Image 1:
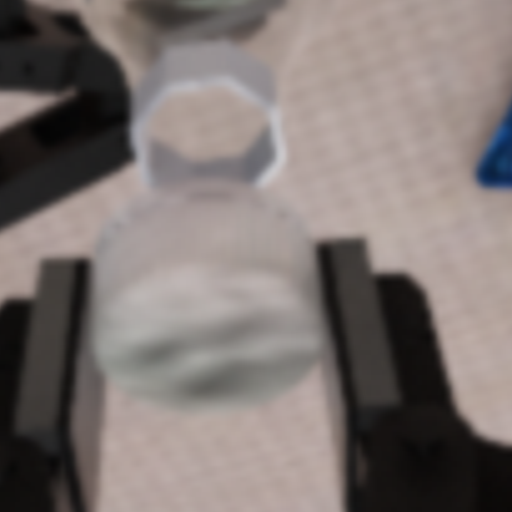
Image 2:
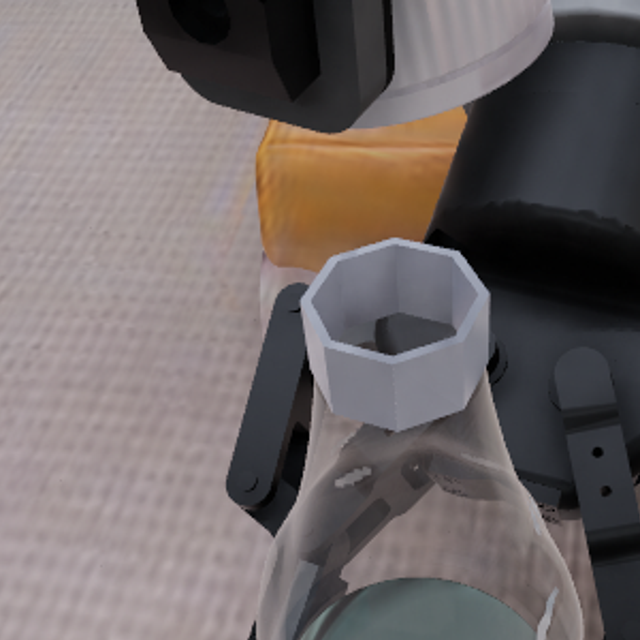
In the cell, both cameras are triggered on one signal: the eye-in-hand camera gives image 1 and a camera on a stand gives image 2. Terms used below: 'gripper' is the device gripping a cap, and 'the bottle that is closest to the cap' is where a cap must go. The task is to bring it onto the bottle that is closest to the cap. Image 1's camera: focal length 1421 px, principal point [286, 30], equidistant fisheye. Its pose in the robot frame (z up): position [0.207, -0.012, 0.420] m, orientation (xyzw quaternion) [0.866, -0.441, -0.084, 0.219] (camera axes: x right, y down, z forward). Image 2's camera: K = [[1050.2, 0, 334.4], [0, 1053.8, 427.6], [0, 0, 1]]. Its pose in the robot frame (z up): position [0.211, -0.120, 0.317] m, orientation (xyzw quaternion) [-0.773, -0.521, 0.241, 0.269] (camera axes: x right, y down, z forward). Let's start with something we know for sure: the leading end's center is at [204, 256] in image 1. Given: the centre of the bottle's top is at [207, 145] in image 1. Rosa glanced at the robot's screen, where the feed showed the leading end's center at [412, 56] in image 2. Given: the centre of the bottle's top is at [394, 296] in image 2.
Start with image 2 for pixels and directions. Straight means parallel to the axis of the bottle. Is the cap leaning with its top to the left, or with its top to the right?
Top to the left
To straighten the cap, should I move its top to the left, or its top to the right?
Top to the right
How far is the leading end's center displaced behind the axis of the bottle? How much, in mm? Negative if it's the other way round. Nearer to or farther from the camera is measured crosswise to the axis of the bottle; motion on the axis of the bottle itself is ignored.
-2.0
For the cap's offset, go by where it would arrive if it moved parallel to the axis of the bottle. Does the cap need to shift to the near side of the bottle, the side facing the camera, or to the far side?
far
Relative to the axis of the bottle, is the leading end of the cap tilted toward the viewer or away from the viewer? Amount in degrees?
5° toward
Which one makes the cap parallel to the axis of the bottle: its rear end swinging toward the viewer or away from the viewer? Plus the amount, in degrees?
5° toward
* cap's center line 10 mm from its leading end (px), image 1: [207, 311]
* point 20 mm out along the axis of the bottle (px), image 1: [208, 214]
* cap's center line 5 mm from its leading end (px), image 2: [401, 12]
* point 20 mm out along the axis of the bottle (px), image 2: [386, 174]
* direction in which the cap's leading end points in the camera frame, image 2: [0.28, 0.71, 0.65]
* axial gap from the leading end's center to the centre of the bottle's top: 36.7 mm
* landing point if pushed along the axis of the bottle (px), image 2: [422, 304]
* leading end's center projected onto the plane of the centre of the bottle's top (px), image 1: [205, 123]
